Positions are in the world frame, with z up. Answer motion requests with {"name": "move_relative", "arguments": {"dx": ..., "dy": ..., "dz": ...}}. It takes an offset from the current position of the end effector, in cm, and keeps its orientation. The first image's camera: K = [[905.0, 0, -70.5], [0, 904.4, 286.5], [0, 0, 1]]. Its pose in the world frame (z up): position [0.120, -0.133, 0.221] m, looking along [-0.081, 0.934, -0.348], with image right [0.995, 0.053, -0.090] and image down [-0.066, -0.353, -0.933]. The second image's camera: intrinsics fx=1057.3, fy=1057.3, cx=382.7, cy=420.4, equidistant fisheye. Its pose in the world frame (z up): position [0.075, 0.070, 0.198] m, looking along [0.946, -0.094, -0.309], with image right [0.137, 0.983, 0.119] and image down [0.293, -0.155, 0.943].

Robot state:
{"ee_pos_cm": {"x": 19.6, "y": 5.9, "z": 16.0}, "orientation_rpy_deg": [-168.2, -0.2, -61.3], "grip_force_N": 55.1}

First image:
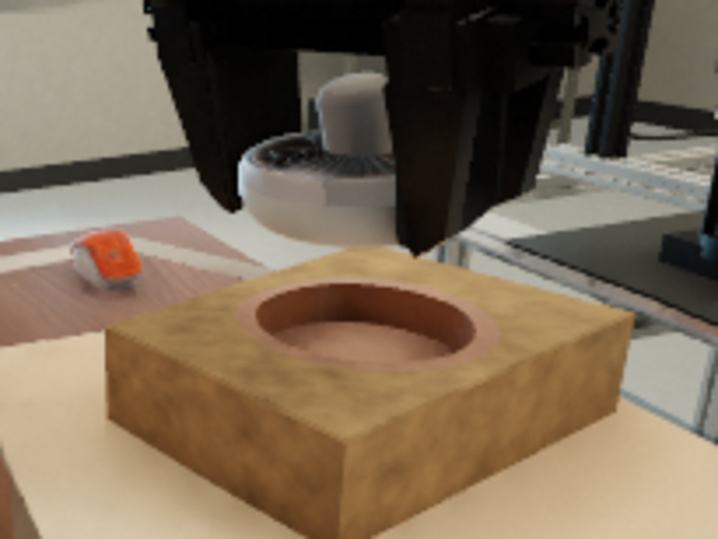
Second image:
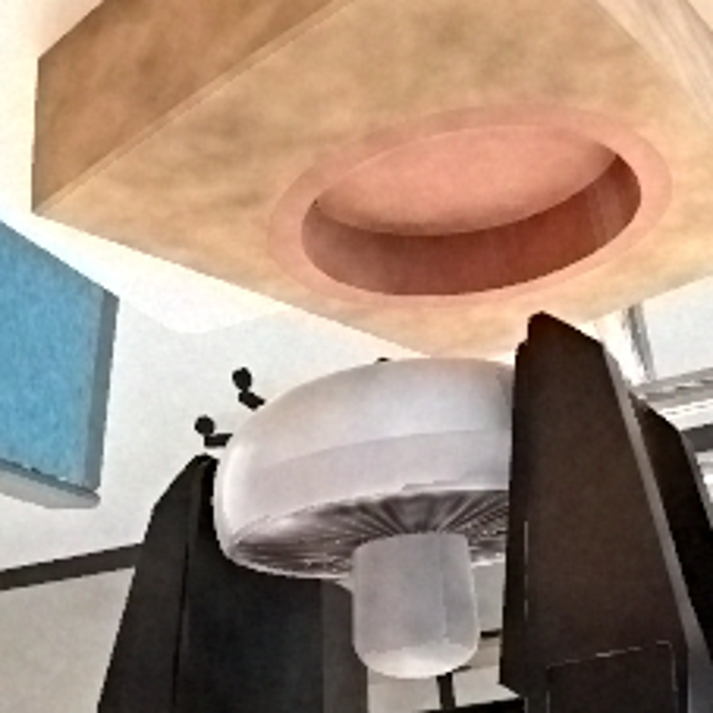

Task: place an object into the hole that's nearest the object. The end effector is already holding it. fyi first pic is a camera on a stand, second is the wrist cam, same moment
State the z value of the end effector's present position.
16.0 cm
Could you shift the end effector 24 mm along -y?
{"name": "move_relative", "arguments": {"dx": 0.0, "dy": -2.4, "dz": 0.0}}
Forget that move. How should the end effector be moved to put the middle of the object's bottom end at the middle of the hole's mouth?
{"name": "move_relative", "arguments": {"dx": 0.9, "dy": 1.3, "dz": -2.8}}
